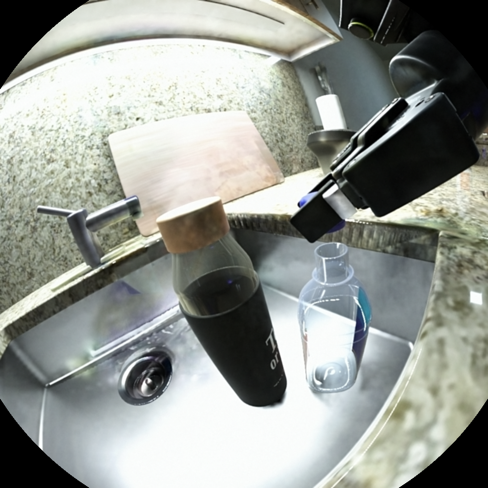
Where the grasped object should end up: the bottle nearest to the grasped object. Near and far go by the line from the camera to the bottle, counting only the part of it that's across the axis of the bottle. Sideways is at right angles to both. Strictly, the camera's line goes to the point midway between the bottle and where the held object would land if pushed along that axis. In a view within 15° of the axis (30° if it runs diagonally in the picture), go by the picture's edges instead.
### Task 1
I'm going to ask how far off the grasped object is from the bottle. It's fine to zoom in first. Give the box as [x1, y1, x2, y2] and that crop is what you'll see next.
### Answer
[280, 180, 380, 280]
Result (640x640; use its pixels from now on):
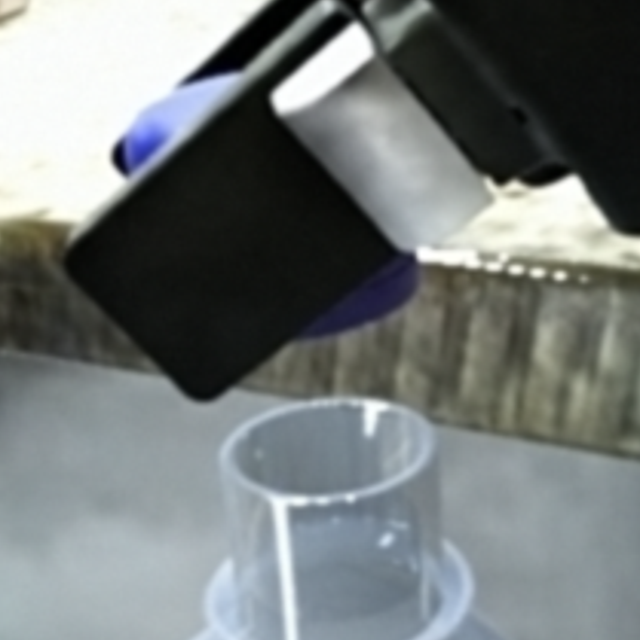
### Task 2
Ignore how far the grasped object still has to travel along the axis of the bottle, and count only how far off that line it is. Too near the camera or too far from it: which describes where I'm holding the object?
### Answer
Too far from it.
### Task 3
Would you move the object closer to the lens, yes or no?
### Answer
Yes
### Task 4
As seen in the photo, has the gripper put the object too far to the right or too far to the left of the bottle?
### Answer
It has put it too far to the left.
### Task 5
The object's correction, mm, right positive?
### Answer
3.0 mm
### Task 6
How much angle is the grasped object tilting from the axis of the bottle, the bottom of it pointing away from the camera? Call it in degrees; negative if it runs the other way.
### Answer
1
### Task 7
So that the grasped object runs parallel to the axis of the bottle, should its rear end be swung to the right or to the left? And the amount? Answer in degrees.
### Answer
left, 1°
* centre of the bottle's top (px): (329, 448)
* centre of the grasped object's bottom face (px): (284, 286)
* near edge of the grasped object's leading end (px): (290, 343)
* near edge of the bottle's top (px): (335, 505)
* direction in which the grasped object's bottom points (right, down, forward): [0.26, 0.89, 0.38]
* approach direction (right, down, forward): [0.26, 0.90, 0.36]
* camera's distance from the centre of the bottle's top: 14.6 cm
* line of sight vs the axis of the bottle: 62°
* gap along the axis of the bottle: 0.0172 m
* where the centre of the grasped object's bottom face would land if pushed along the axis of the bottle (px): (300, 425)
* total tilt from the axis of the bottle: 2°
